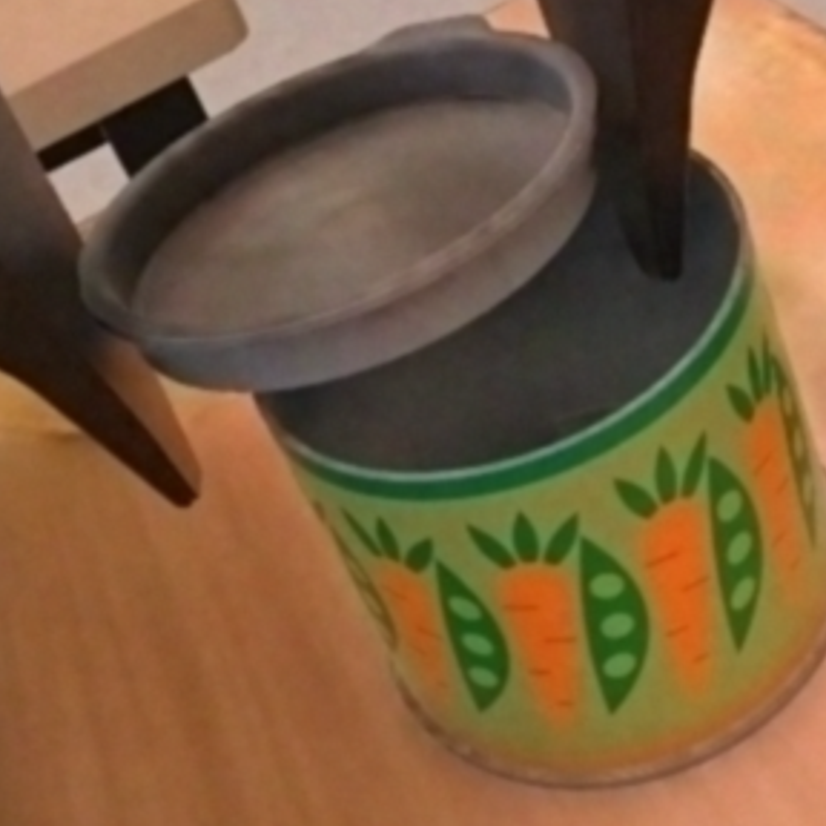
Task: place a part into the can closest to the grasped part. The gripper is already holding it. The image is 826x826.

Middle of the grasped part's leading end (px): (360, 233)
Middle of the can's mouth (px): (488, 280)
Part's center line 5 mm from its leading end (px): (345, 198)
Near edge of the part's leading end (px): (406, 356)
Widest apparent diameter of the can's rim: 502 px
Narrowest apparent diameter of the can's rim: 301 px
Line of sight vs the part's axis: 63°
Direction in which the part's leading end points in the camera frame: [0.35, 0.85, 0.39]
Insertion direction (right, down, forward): [0.34, 0.80, 0.49]
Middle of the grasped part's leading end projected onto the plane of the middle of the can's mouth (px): (391, 300)
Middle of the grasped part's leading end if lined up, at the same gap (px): (459, 211)

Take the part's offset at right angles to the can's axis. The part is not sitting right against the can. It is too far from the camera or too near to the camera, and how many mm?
Too far from the camera, by 4 mm.

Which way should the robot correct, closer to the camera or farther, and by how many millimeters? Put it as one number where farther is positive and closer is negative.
-4 mm

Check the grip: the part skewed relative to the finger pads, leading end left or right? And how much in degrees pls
0°

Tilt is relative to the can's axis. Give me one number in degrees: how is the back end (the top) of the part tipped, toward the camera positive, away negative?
-6°

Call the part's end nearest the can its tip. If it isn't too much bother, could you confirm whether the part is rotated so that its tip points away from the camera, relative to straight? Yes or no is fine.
No
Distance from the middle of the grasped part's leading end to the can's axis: 13 mm
